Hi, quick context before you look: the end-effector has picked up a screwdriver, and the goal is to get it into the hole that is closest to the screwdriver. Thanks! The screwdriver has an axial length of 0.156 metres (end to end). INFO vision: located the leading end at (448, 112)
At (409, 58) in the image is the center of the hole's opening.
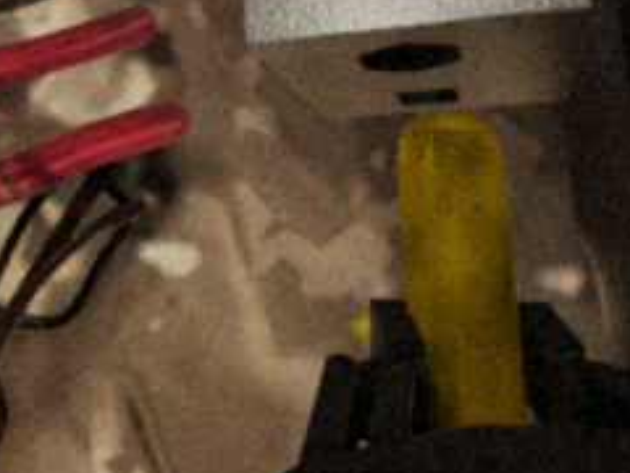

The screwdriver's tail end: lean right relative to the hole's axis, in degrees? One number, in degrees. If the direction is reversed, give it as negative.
-5
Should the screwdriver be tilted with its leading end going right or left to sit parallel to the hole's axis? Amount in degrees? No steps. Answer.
Left, 5 deg
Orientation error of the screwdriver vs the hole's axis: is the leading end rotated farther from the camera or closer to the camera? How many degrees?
Closer, 10 deg
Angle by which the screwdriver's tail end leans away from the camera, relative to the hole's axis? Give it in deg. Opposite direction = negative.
10
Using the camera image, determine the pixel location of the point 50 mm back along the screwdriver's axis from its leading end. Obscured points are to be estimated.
(461, 347)
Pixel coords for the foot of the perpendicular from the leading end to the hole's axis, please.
(416, 114)
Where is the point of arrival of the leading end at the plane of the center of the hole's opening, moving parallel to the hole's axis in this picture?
(439, 56)
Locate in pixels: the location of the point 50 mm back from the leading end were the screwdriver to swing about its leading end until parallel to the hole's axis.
(483, 354)
